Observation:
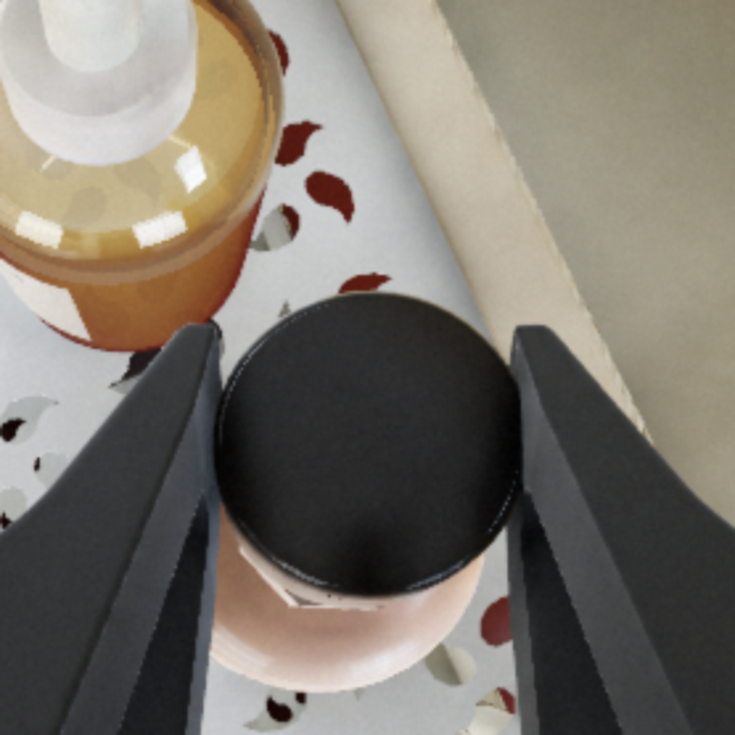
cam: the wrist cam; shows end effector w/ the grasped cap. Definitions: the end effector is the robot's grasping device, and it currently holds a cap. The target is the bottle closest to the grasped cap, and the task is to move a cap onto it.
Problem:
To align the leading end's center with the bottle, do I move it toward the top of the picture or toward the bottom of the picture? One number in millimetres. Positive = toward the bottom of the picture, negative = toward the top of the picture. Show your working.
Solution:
Leading end at (357, 473), bottle at (344, 509)
Gap along the axis ≈ 7.0 mm
Pushed straight on, it lands at (350, 480)
Its miss has a component of 28.6 px toward the top of the picture
Scale that way ≈ 9.63 px/mm
Offset = 28.6 / 9.63 = 3.0 mm
So: 3.0
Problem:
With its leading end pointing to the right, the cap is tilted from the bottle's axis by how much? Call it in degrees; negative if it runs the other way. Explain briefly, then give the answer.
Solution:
Leading end at (357, 473)
10 mm back along its center line: (358, 459)
If it were straight, that would be at (370, 462)
The difference has a component of 11.1 px to the left
At about 11.25 px/mm, that's 11.1 / 11.25 = 1.0 mm
Its back end leans asin(1.0 / 10) = 6° that way, so its leading end points to the right
So: 6
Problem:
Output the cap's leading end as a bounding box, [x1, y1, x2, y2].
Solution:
[220, 343, 494, 608]
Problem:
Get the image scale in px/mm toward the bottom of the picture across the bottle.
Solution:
9.6
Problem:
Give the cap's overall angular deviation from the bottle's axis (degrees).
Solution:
6
